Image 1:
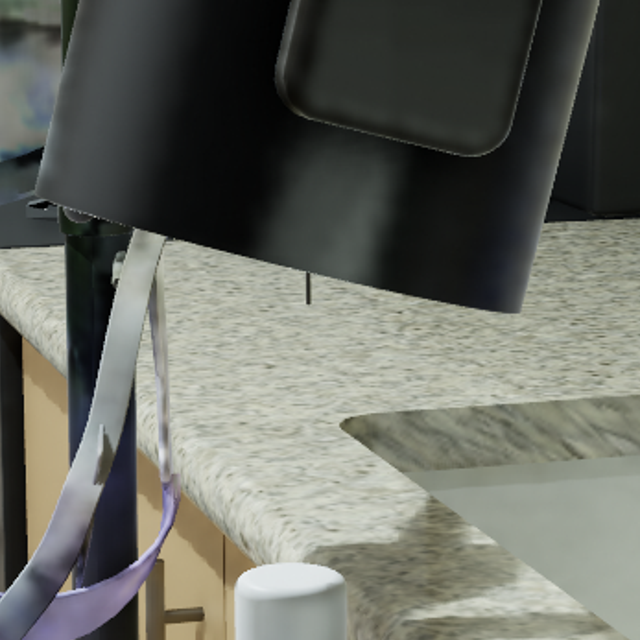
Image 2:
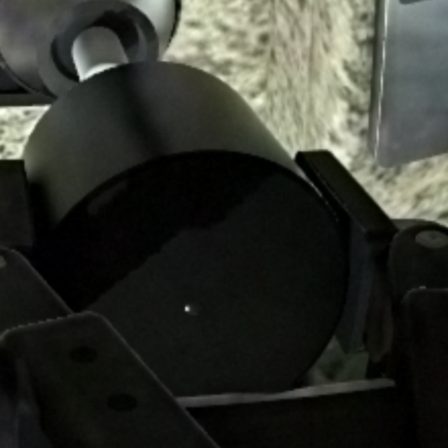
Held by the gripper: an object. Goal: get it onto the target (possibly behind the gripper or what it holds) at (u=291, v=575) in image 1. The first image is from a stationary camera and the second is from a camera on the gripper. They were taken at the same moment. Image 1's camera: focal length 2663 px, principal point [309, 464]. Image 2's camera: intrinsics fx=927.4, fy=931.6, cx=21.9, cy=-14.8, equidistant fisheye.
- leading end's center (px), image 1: [277, 254]
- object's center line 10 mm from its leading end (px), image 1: [301, 159]
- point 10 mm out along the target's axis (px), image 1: [291, 484]
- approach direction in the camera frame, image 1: [0.00, 0.97, 0.24]
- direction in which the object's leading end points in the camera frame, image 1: [-0.24, 0.96, 0.12]
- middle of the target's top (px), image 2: [109, 85]
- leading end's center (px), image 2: [146, 184]
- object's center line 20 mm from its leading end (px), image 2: [164, 229]
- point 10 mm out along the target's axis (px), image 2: [118, 109]
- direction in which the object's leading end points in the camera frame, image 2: [-0.04, -0.20, 0.98]
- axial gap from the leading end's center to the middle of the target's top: 34.6 mm
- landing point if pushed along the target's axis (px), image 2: [112, 91]
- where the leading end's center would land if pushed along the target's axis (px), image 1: [278, 577]
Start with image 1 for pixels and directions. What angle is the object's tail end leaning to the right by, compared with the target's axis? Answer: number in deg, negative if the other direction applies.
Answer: 14.0
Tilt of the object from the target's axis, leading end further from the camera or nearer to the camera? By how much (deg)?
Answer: 7.0° nearer
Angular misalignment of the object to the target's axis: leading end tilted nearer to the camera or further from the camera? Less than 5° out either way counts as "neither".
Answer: nearer
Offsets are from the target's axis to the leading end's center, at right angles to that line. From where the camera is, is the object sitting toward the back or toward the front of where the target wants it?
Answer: front
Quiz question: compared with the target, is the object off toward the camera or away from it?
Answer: Toward it
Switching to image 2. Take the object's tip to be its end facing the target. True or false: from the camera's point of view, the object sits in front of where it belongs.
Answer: False
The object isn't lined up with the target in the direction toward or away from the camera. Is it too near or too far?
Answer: Too far
